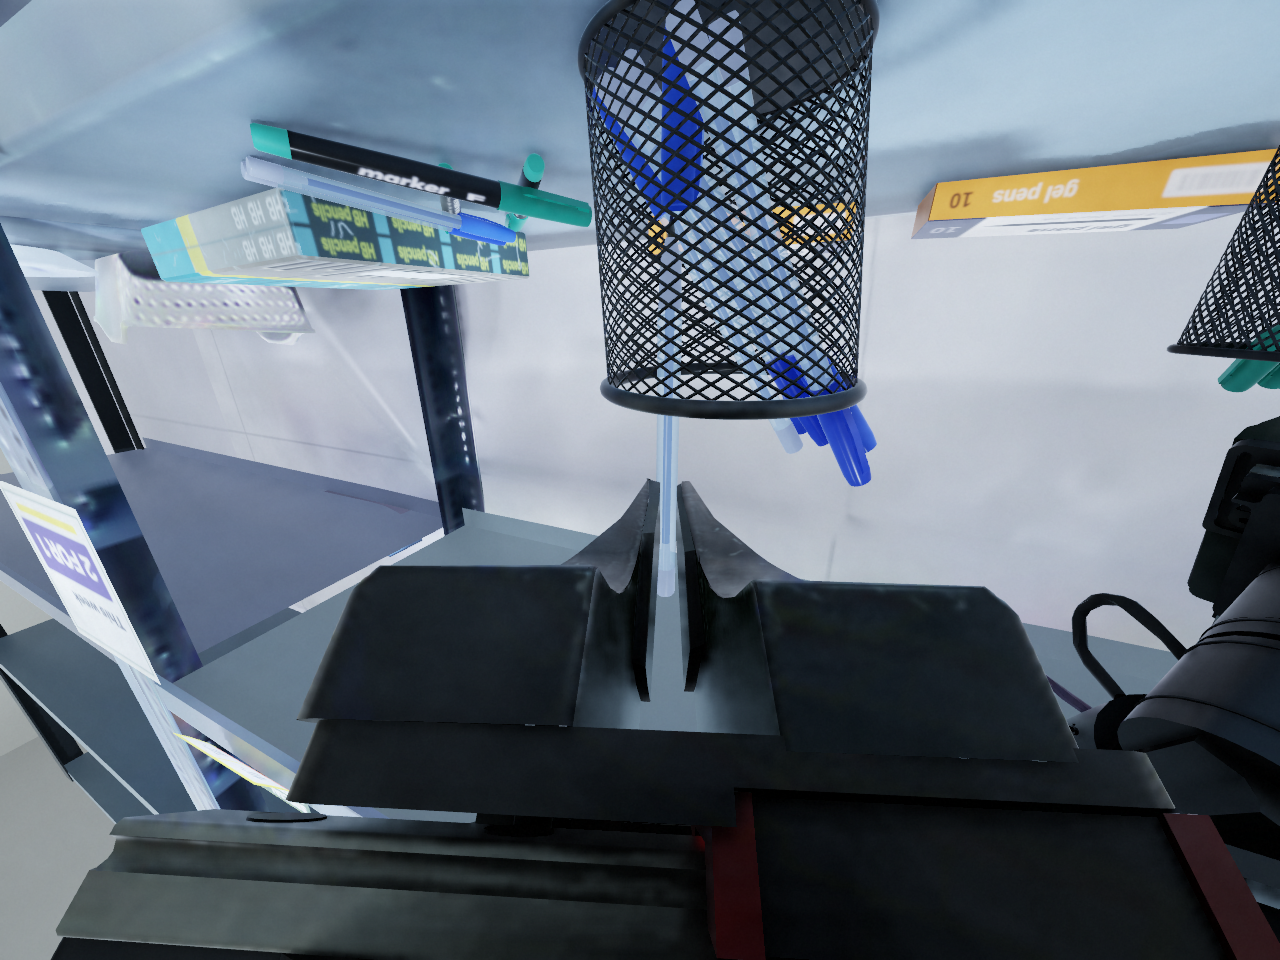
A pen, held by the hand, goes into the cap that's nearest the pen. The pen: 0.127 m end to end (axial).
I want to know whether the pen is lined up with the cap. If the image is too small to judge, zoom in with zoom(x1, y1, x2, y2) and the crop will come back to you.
zoom(580, 190, 740, 350)
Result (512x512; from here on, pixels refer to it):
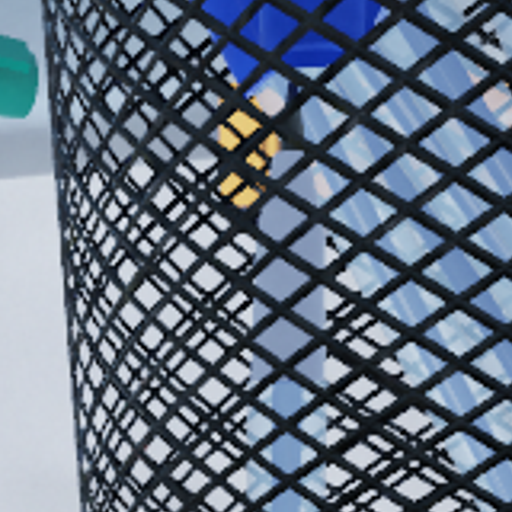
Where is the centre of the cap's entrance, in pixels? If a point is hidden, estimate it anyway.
[314, 57]
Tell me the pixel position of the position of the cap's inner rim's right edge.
[358, 55]
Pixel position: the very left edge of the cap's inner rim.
[271, 59]
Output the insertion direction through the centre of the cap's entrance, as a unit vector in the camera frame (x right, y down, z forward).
[-0.02, -0.93, -0.37]
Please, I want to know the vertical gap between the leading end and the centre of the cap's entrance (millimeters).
1.4 mm
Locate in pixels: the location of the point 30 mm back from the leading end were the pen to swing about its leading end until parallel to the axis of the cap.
[291, 437]
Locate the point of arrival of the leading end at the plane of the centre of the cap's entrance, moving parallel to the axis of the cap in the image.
[293, 57]
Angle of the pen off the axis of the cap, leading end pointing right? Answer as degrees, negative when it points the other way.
1
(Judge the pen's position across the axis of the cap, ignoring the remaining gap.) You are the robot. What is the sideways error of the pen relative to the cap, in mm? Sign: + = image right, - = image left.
-1.9 mm
